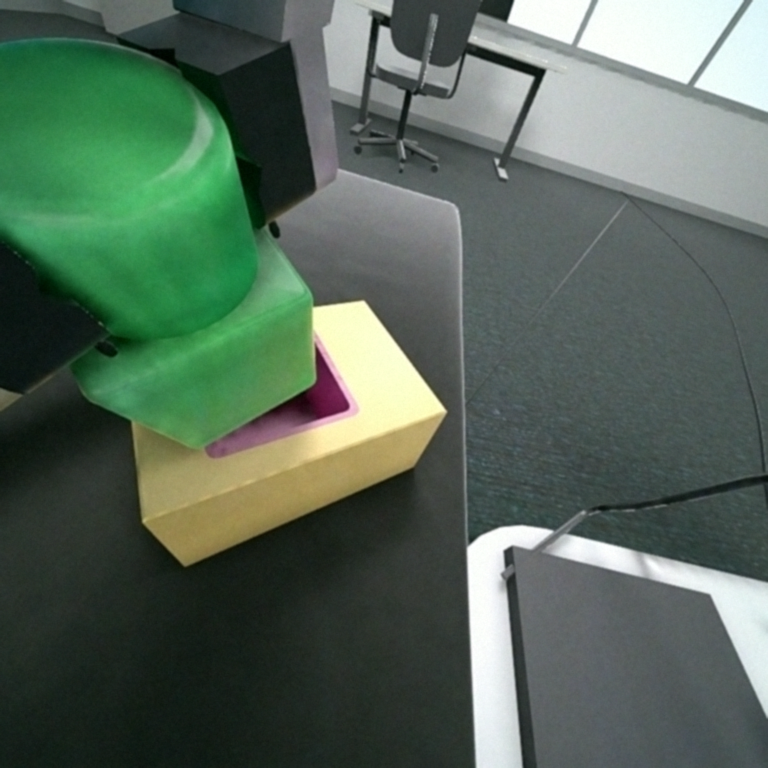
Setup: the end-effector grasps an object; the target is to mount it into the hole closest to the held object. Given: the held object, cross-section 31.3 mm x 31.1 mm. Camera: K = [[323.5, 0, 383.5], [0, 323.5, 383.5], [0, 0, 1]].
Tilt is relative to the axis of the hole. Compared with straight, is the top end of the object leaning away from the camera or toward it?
Toward
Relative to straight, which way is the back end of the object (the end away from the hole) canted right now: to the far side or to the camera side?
Camera side
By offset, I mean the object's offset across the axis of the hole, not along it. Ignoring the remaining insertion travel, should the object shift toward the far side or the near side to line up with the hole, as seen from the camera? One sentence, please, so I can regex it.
It should shift toward the far side.
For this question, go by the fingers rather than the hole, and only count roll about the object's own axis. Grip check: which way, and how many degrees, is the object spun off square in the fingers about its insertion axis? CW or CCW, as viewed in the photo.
CW 16°
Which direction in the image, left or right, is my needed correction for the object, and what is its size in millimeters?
Right, 9.5 mm
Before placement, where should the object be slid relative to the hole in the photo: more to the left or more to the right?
It should be slid more to the right.
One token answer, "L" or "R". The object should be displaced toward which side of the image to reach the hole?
R
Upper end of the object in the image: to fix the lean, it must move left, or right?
right
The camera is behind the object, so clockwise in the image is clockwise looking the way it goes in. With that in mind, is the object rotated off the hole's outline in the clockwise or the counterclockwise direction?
It's rotated off in the counterclockwise direction.
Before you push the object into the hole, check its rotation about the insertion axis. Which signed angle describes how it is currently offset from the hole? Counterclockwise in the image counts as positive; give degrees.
+11°
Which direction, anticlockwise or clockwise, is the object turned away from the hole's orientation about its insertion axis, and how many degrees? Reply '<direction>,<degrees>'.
anticlockwise,11
